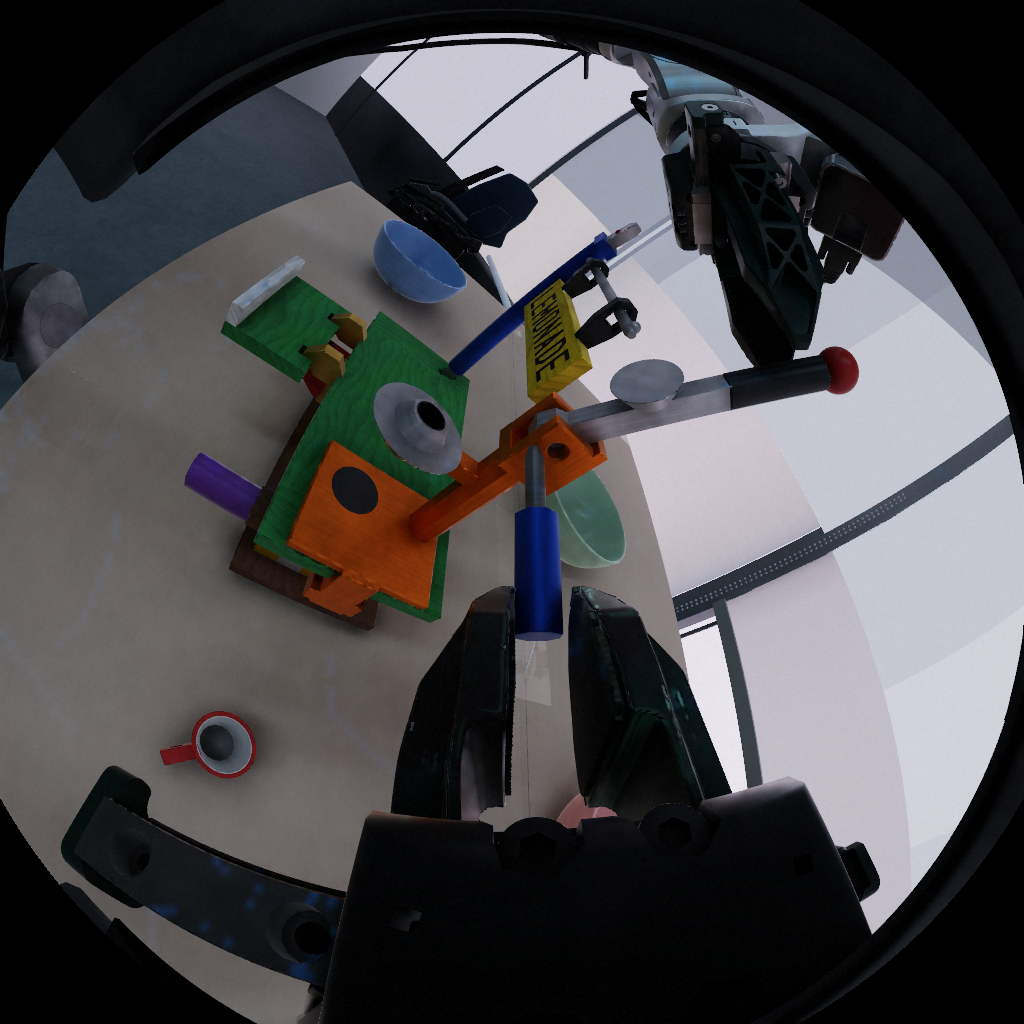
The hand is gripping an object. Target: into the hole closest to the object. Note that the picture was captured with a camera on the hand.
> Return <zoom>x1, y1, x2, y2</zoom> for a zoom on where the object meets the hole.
<zoom>450, 400, 600, 550</zoom>
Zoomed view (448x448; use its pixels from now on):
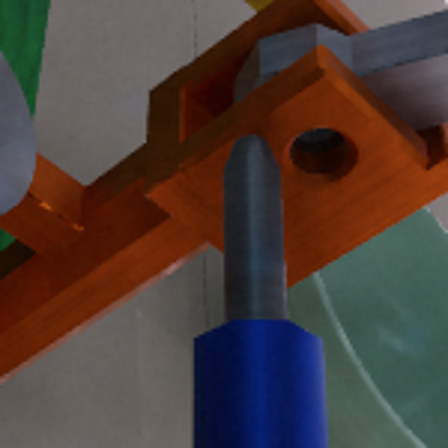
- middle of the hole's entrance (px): [320, 155]
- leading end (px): [250, 144]
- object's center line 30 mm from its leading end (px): [258, 402]
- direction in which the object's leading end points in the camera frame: [0.01, -0.88, 0.48]

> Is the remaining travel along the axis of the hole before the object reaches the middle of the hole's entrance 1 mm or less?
yes
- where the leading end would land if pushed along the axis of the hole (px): [250, 138]
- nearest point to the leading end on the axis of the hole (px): [321, 161]

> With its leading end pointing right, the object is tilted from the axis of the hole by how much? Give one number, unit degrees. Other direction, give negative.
1

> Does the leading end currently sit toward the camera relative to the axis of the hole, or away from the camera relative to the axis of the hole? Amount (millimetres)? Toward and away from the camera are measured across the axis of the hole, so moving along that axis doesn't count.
toward, 3.2 mm

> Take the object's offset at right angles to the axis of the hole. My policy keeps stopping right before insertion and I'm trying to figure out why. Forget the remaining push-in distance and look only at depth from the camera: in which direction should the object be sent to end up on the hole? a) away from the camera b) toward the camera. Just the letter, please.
a

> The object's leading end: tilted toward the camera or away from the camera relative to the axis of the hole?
toward

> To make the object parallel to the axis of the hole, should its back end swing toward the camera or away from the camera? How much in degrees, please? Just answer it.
toward, 10 deg
